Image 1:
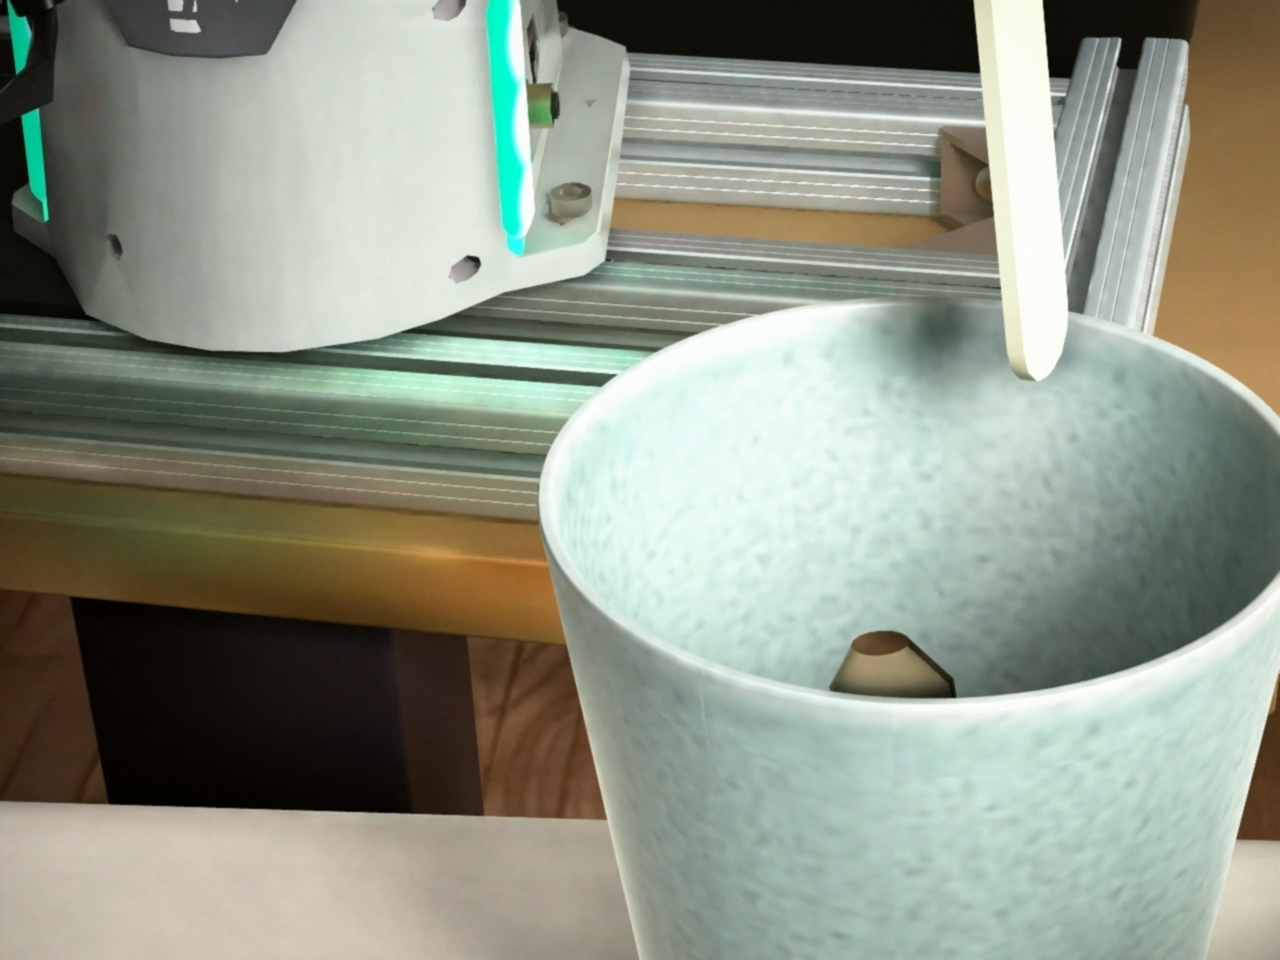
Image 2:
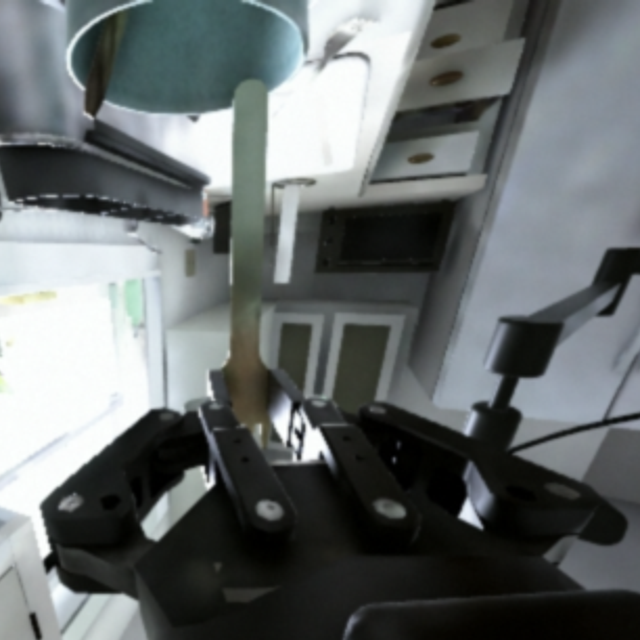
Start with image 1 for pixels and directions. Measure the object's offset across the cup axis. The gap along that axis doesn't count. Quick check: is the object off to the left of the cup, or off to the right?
It's off to the right.
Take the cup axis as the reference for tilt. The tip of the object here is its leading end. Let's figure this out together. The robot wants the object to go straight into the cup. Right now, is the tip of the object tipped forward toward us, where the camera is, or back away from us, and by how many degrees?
Forward toward us, 3 degrees.
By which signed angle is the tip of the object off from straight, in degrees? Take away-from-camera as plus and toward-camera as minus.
-3°
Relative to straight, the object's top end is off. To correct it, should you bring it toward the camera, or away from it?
toward
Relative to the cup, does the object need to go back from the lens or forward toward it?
Forward toward the lens, 22.3 mm.
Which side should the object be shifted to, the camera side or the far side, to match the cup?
The camera side, 22.3 mm.
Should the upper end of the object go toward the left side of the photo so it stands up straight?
No
